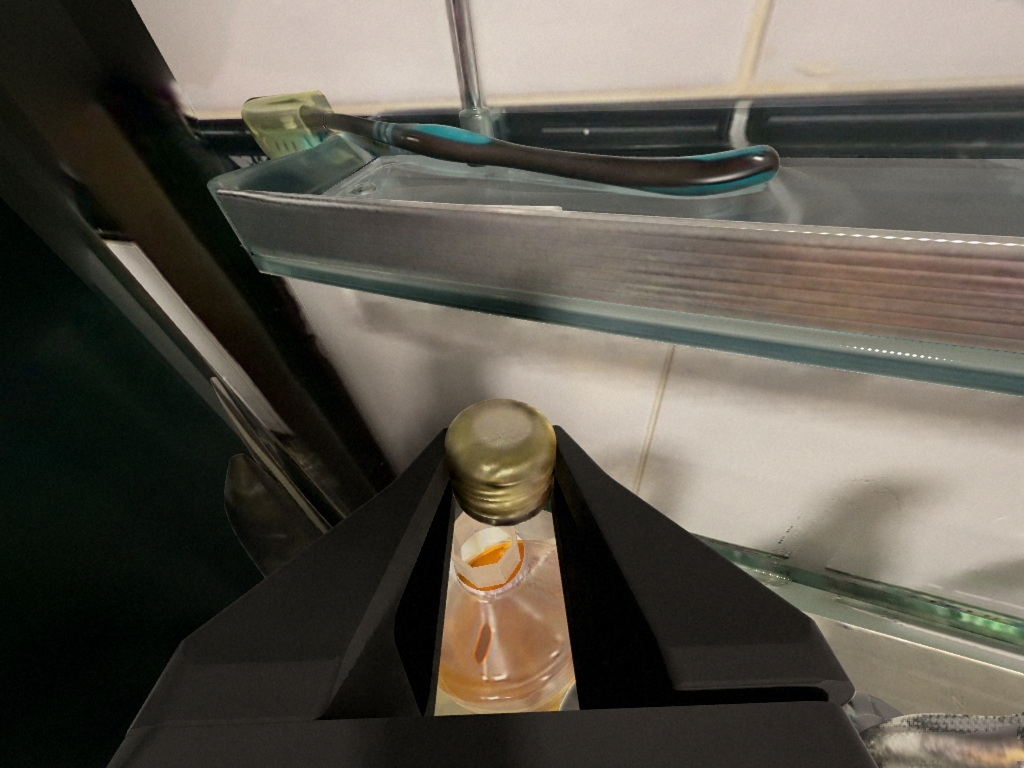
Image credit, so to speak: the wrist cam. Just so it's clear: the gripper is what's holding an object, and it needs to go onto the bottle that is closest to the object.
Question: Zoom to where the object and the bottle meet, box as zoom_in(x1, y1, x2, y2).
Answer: zoom_in(400, 420, 610, 630)
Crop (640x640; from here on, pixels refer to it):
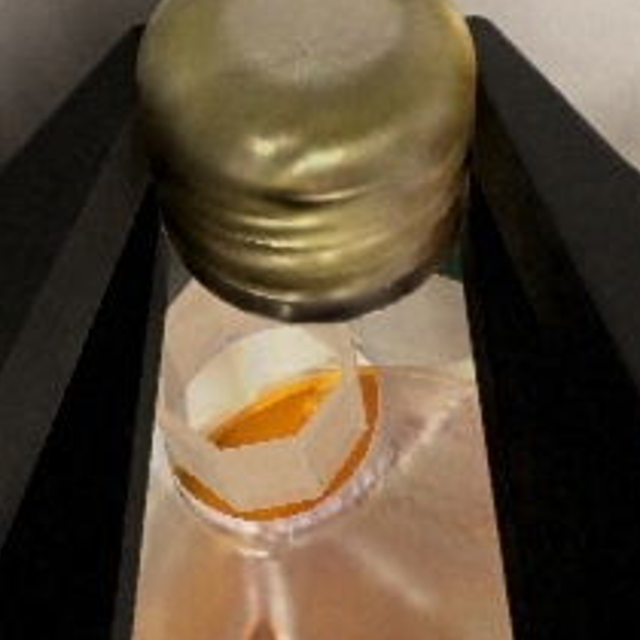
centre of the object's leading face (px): [313, 175]
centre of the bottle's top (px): [250, 351]
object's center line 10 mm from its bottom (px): [312, 114]
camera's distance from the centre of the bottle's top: 14.2 cm
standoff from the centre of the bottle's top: 29.9 mm
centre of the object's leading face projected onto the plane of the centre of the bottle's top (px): [345, 320]
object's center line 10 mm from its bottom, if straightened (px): [300, 113]

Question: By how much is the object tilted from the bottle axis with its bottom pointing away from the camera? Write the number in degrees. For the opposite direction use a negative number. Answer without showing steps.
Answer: 2

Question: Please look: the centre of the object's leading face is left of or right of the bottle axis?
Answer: right

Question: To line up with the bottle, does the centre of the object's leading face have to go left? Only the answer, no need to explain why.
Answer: yes
